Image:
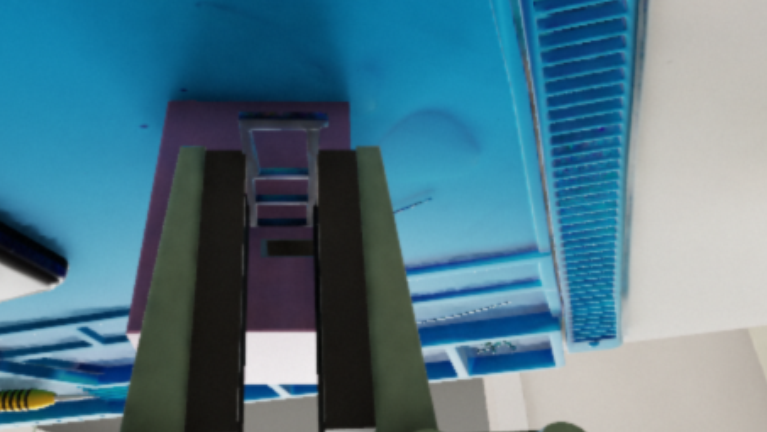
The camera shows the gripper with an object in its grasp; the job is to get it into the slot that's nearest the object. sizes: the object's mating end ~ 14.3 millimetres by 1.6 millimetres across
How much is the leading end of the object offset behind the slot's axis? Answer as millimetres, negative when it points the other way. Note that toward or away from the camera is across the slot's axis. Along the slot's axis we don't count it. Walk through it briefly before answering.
Leading end at (282, 223), slot at (300, 247)
Gap along the axis ≈ 21.6 mm
Pushed straight in, it lands at (286, 267)
Its miss has a component of 18.6 px toward the viewer
Scale that way ≈ 3.71 px/mm
Offset = 18.6 / 3.71 = 5.0 mm
Answer: -5.0

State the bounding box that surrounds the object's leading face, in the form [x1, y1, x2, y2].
[250, 220, 314, 227]

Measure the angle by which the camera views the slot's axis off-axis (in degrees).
27°
